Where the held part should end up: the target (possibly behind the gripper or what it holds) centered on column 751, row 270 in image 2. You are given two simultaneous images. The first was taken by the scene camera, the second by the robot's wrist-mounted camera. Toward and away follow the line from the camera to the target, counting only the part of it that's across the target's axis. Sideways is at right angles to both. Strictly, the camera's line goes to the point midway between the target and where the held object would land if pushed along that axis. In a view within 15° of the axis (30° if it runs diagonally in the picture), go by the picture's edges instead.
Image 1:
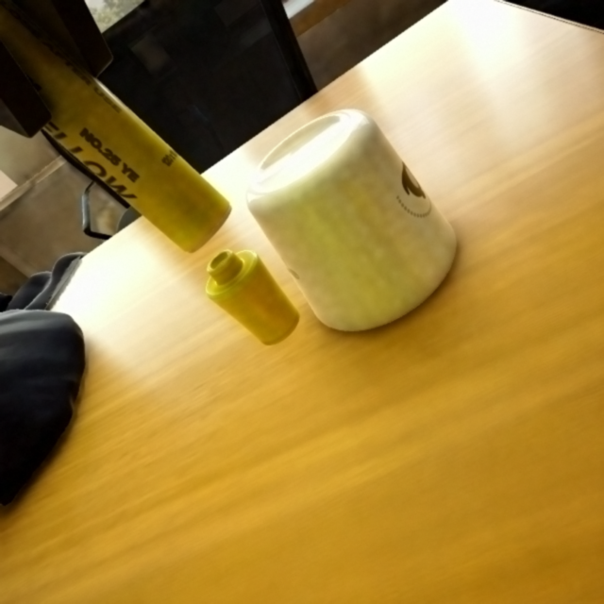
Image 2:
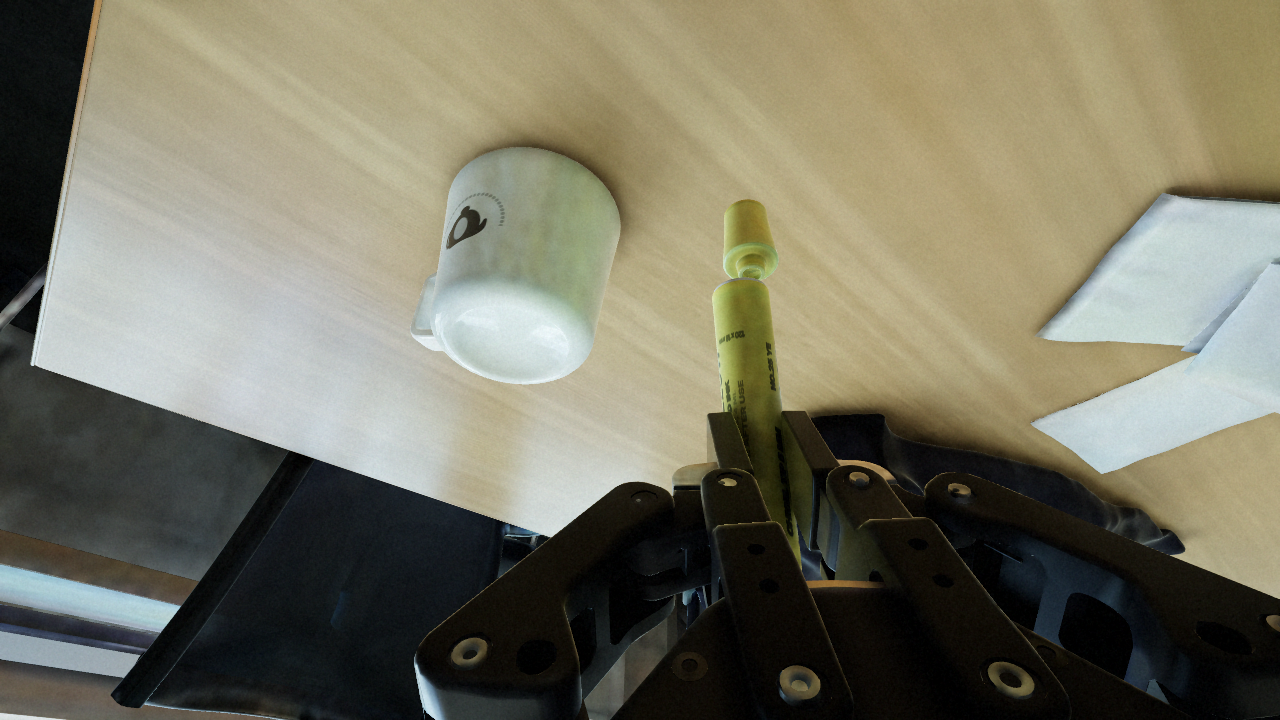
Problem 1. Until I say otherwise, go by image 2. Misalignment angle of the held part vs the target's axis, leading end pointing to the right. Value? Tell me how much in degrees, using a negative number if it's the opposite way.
0.0
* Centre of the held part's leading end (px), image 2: (740, 291)
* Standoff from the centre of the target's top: 9.1 mm

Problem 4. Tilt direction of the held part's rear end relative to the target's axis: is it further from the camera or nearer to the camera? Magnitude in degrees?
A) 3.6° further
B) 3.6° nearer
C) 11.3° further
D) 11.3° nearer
C

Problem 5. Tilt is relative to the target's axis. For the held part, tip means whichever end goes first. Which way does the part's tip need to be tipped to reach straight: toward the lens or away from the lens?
Away from the lens, by 11.3°.
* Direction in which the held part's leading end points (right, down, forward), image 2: [-0.01, -0.90, 0.44]
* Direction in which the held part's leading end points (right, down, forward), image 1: [0.68, 0.62, 0.40]
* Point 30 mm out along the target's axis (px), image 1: (146, 182)
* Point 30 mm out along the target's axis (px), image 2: (759, 340)
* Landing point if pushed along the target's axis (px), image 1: (231, 253)
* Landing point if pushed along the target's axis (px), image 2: (738, 271)

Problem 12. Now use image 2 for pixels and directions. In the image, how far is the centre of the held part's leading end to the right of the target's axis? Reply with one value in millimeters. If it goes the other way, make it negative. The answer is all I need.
-4.5
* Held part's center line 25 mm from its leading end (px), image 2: (747, 360)
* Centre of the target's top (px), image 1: (222, 264)
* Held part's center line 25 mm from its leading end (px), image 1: (136, 163)
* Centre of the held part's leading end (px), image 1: (210, 230)

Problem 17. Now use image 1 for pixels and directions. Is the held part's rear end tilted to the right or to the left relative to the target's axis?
Left

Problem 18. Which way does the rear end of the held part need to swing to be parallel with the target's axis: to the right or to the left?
Right
